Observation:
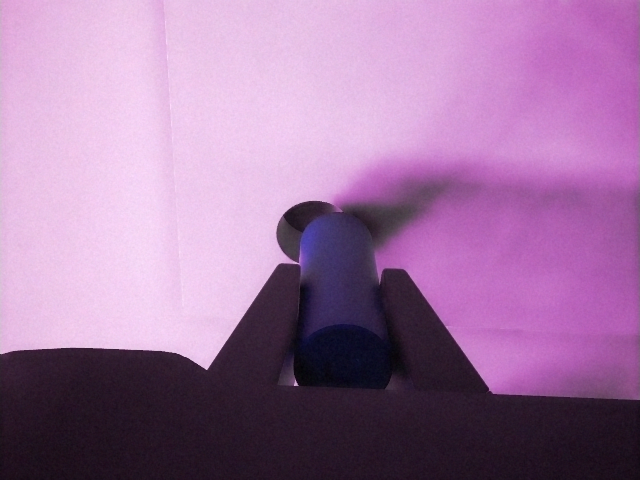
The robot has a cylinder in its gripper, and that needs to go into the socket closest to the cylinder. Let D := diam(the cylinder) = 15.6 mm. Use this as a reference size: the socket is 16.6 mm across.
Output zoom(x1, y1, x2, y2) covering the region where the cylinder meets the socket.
zoom(220, 150, 550, 480)
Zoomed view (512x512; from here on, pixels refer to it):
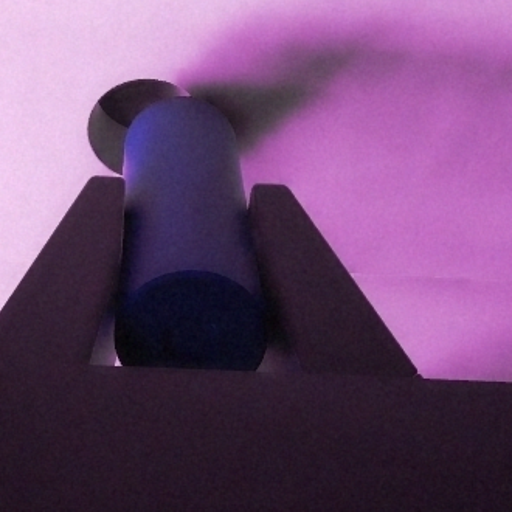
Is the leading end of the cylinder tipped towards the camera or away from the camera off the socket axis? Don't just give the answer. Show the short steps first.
If it were straight, the cylinder would be seen about 32° from end-on
It's seen about 23° from end-on
Its rear end leans 32 - 23 = 9° towards the camera, so its leading end points away from the camera
Final answer: away
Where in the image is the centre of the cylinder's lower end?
(180, 147)
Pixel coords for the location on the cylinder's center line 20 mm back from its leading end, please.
(184, 211)
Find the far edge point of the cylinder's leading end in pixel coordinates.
(180, 197)
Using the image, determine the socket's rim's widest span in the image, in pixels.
117
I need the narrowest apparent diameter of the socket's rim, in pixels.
99
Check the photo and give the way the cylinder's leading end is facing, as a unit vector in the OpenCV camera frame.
[0.00, -0.39, 0.92]
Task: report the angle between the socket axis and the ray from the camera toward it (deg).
32
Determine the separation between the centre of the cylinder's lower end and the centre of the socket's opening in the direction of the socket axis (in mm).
4.5
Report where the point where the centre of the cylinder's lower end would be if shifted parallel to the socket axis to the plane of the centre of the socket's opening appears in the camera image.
(180, 130)
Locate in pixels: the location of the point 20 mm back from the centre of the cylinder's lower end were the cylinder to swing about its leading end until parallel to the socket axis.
(182, 232)
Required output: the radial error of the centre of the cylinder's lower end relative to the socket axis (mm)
4.7
